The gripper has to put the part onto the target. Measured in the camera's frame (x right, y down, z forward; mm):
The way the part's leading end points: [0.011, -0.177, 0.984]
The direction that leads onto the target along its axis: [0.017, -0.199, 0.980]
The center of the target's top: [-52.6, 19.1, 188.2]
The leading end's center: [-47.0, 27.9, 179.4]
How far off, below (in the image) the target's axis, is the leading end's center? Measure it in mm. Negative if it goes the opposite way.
6.8
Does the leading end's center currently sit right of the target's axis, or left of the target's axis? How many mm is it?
5.8 mm right
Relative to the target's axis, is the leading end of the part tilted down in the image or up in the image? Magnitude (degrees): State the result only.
1° down
